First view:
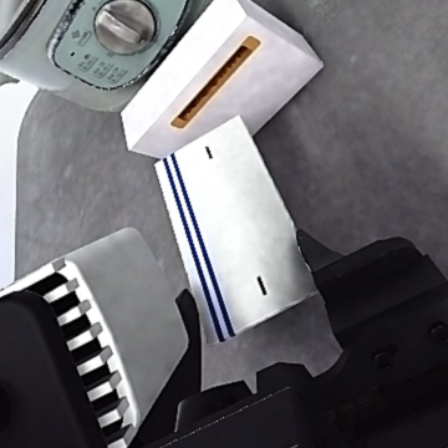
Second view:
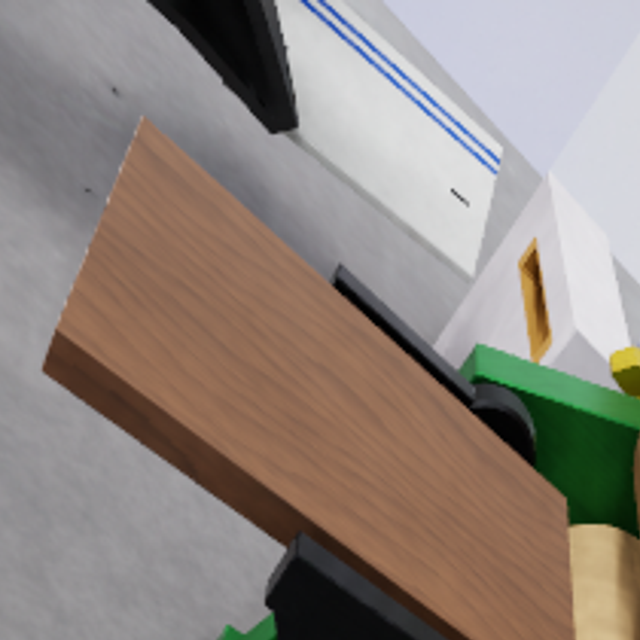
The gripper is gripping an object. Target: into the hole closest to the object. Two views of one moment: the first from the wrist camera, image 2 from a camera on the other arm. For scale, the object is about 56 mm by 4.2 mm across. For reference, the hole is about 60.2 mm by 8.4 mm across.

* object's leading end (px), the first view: (197, 140)
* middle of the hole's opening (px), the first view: (213, 85)
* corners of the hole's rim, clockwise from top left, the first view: (242, 44), (252, 50), (187, 121), (177, 117)
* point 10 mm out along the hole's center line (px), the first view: (218, 96)
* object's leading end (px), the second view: (486, 216)
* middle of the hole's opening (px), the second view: (534, 300)
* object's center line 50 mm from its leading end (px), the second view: (367, 114)
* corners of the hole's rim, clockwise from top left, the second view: (535, 246), (549, 334), (533, 357), (520, 268)
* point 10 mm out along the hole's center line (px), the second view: (514, 280)
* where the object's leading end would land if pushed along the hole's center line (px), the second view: (531, 263)
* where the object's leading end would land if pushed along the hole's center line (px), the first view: (187, 112)

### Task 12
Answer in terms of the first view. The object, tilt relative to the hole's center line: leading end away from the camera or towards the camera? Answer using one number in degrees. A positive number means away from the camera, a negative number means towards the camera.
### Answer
-6

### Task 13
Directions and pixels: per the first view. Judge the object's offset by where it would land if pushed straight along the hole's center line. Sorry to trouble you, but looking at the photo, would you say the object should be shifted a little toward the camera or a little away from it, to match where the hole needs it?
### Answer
toward

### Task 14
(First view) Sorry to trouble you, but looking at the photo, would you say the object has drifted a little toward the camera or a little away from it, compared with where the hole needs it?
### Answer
away

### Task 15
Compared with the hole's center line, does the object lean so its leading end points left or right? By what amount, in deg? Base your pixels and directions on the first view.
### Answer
left, 1°

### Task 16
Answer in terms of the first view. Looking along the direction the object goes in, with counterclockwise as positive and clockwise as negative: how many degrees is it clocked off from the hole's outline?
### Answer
-21°

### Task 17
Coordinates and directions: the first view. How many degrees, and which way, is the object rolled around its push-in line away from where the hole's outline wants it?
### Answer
21° clockwise.

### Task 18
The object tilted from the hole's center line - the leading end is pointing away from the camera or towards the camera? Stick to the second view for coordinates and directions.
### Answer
towards

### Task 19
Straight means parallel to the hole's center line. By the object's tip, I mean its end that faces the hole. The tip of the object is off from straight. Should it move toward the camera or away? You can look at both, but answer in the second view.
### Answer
away
